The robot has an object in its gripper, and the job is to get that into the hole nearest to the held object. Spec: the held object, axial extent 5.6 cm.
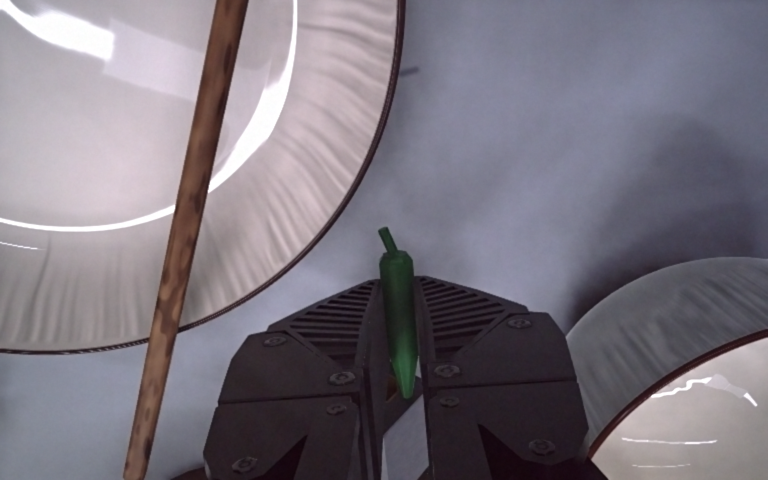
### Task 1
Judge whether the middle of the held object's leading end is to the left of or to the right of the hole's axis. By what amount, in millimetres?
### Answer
9.3 mm right
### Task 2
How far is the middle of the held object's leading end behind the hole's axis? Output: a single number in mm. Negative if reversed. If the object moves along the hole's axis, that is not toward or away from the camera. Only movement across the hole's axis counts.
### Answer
-6.0
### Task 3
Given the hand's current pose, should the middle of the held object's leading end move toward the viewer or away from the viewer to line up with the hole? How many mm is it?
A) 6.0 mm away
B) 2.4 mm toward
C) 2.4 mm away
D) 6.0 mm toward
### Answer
A
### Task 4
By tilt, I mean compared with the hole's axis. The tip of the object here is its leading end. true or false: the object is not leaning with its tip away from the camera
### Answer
true
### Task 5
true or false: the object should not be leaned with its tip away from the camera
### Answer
false
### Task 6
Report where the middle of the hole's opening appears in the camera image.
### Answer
[377, 387]
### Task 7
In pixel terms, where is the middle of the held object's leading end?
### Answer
[407, 396]
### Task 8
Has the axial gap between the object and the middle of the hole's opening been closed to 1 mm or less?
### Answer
yes
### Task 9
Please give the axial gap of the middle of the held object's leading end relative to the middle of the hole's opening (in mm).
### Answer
0.8
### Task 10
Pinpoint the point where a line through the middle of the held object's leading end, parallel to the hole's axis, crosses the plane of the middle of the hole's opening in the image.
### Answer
[407, 398]
